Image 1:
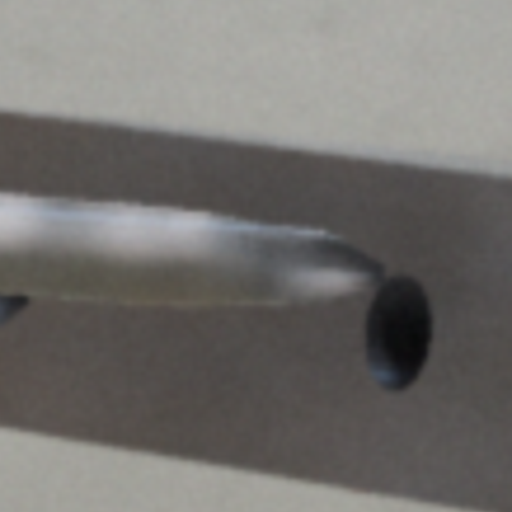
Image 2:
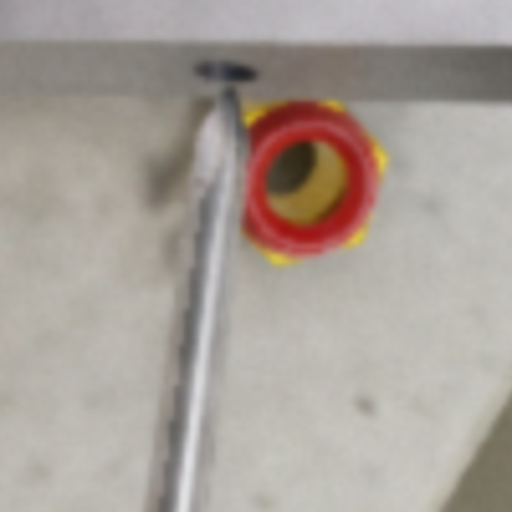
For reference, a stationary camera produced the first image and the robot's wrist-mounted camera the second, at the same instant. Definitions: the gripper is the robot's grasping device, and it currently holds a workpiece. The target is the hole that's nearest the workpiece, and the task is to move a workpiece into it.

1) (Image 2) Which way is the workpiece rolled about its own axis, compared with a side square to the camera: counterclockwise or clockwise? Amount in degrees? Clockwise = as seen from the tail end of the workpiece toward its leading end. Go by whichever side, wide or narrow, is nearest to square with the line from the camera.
Can't tell exactly from this view: probably between 8.0° clockwise and 35.0° counterclockwise. A closer look or another angle would help.
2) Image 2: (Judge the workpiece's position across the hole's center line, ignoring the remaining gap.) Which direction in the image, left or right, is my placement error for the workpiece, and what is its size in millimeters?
Right, 0.8 mm
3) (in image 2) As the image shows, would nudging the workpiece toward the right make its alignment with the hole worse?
Yes
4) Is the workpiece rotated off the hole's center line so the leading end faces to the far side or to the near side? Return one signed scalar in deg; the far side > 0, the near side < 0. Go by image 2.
-1.1
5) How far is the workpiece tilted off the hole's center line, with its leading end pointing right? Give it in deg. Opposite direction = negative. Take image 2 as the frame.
1.3
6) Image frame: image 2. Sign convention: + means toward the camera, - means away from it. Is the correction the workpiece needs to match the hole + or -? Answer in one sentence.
The correction is -.
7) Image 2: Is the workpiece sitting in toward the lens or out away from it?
in
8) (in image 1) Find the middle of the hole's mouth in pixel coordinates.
[397, 333]
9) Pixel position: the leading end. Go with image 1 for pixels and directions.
[382, 274]
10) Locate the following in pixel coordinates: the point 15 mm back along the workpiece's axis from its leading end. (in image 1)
[165, 256]
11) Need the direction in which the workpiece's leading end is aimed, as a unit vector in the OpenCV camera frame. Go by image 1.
[0.85, 0.08, 0.51]
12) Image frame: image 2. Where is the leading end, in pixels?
[230, 88]
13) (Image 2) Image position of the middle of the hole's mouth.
[225, 72]
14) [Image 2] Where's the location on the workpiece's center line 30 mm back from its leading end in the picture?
[190, 396]
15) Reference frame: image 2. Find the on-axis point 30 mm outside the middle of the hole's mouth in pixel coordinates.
[192, 370]
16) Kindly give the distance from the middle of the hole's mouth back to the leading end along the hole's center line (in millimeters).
2.7 mm
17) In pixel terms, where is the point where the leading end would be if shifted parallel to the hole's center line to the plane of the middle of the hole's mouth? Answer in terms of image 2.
[233, 62]
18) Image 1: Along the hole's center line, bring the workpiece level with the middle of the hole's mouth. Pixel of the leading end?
[420, 278]
